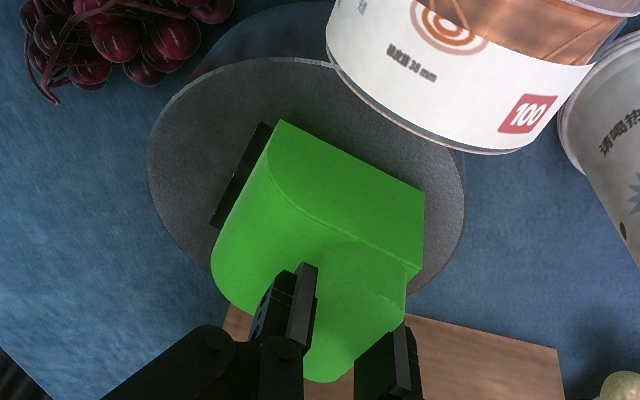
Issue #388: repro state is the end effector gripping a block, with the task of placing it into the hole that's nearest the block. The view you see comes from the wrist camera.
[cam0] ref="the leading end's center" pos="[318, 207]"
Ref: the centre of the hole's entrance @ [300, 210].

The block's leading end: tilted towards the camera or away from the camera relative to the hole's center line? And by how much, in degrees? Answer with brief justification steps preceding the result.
If it were straight, the block would be seen about 41° from end-on
It's seen about 43° from end-on
Its back end leans 43 - 41 = 2° away from the camera, so its leading end points towards the camera
Answer: Towards, 2°
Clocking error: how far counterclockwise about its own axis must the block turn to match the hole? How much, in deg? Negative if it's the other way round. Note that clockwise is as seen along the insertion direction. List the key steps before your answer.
Across its leading end, its midline runs from [250, 174] to [383, 239]
Matched to the hole, that would run from [250, 175] to [383, 239]
So it's rolled about 0°
Answer: 0
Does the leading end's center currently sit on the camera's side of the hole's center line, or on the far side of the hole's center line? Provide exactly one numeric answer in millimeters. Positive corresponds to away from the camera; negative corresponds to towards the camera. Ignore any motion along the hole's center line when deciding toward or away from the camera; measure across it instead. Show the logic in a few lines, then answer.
Leading end at [318, 207], hole at [300, 210]
Gap along the axis ≈ 2.7 mm
Pushed straight in, it lands at [319, 203]
Its miss has a component of 12.1 px towards the camera
Scale that way ≈ 1.81 px/mm
Offset = 12.1 / 1.81 = 6.7 mm
Answer: -6.7
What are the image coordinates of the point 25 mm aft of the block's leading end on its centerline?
[307, 252]
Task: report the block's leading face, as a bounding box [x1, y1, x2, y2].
[225, 118, 424, 278]
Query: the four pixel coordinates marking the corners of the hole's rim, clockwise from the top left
[259, 120], [404, 194], [332, 282], [208, 224]
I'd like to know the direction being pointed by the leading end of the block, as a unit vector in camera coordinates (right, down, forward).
[0.17, -0.65, 0.74]
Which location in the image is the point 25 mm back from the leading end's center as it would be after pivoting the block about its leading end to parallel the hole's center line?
[307, 251]
